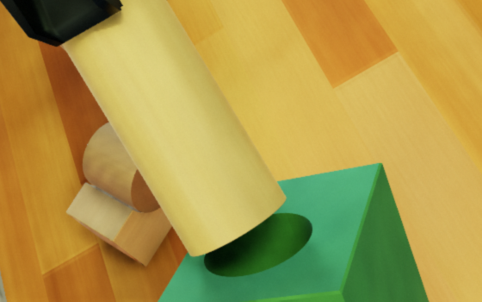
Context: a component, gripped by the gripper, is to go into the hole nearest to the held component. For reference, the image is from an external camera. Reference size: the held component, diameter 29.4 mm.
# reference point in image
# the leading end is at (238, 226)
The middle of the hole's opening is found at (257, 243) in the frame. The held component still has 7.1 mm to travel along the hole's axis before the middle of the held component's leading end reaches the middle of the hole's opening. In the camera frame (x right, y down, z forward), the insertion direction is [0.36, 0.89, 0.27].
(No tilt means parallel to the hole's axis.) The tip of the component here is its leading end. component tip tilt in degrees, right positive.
10
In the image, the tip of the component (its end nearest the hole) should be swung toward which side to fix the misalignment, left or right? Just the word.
left
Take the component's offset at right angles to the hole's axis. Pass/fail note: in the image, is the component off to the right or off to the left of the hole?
Off to the left
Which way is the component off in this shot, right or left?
It's off to the left.
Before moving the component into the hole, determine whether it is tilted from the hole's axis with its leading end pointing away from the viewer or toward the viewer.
toward
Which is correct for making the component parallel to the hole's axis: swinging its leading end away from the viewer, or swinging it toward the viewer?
away
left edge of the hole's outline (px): (204, 264)
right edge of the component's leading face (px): (286, 197)
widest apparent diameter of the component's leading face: 112 px
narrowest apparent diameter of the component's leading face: 19 px
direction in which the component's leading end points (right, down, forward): [0.52, 0.85, 0.00]
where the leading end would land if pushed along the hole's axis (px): (247, 249)
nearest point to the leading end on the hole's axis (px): (248, 220)
